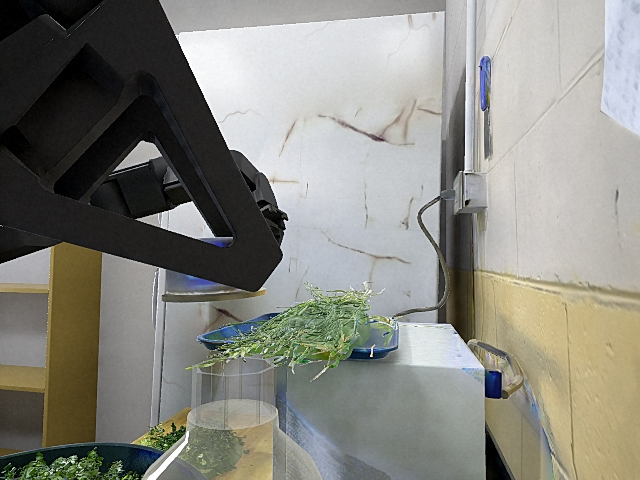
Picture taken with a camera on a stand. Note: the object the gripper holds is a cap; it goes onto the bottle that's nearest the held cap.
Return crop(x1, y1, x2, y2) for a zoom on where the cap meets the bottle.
crop(140, 200, 350, 410)
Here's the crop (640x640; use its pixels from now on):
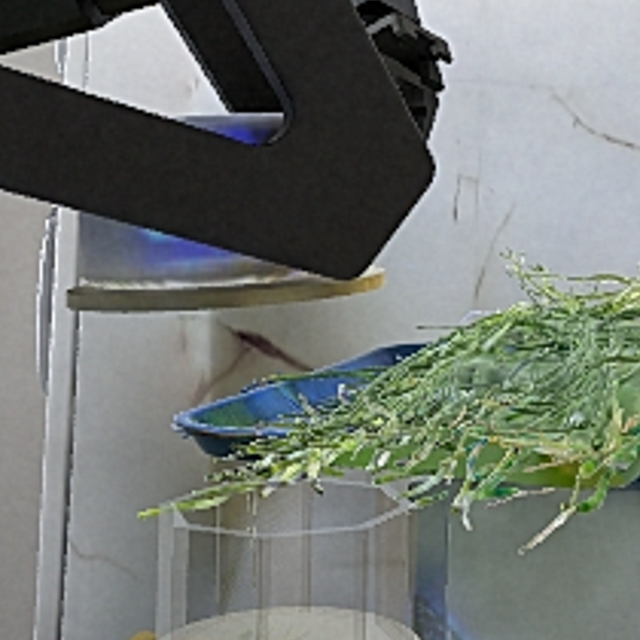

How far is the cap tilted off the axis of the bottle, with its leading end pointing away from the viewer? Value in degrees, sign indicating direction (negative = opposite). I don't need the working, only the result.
0

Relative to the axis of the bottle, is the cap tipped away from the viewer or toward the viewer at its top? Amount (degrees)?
0°

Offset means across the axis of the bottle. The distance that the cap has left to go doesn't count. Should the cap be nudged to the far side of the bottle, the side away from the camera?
No

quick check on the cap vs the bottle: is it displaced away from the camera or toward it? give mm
away from the camera, 7.6 mm

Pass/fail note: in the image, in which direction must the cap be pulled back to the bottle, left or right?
Right

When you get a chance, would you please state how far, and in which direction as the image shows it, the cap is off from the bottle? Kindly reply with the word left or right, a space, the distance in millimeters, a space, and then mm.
left 6.3 mm

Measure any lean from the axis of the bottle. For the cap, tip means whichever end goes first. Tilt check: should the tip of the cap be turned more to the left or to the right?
left
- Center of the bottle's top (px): (288, 504)
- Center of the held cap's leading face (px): (230, 293)
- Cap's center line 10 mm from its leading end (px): (225, 199)
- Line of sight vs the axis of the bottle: 77°
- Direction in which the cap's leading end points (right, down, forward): [0.05, 1.00, -0.03]
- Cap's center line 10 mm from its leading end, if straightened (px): (232, 198)
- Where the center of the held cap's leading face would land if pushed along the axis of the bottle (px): (225, 490)
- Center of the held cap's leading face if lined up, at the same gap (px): (292, 299)
